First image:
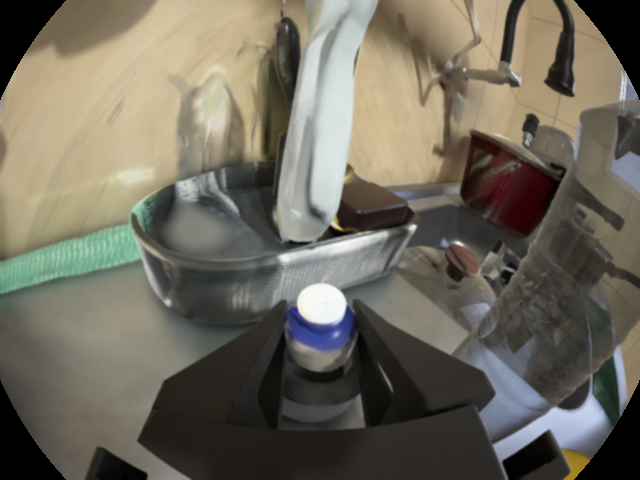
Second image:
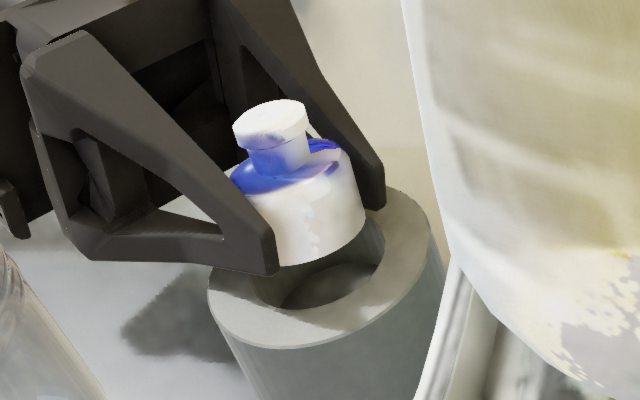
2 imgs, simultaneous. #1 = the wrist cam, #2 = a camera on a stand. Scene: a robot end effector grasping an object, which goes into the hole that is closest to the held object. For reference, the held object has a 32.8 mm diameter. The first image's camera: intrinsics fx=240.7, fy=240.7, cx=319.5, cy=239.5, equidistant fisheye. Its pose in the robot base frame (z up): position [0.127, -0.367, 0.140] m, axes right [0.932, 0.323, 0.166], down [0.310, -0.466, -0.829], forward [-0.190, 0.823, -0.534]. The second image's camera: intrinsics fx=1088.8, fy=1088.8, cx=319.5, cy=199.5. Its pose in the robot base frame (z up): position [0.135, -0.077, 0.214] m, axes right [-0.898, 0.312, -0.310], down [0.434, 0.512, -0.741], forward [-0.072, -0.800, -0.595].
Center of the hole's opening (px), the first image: [317, 350]
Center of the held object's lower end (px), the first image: [320, 340]
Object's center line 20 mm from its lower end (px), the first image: [322, 320]
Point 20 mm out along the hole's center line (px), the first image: [324, 328]
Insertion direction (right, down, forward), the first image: [-0.17, 0.83, 0.53]
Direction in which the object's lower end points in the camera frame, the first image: [-0.02, 0.76, 0.65]
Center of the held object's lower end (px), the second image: [304, 231]
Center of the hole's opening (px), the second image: [316, 257]
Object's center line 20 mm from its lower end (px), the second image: [282, 164]
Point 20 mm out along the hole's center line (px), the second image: [291, 201]
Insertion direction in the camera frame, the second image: [0.31, 0.74, 0.60]
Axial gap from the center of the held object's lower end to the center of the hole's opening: 9.4 mm
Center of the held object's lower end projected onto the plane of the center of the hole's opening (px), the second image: [316, 257]
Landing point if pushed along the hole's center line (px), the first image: [317, 350]

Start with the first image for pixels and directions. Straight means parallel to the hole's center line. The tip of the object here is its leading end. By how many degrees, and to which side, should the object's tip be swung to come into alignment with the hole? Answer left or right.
6 degrees, left

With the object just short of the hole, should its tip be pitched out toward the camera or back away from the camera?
Out toward the camera

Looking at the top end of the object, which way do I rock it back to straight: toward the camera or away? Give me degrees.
Away from the camera, 9°

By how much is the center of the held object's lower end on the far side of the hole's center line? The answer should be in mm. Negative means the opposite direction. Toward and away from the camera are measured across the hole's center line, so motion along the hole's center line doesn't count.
-0.2

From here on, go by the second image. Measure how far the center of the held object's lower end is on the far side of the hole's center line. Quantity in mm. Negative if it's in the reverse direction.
0.2

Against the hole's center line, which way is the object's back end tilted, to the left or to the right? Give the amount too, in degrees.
Right, 5°

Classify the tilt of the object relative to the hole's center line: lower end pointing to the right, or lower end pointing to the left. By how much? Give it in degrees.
Left, 5°
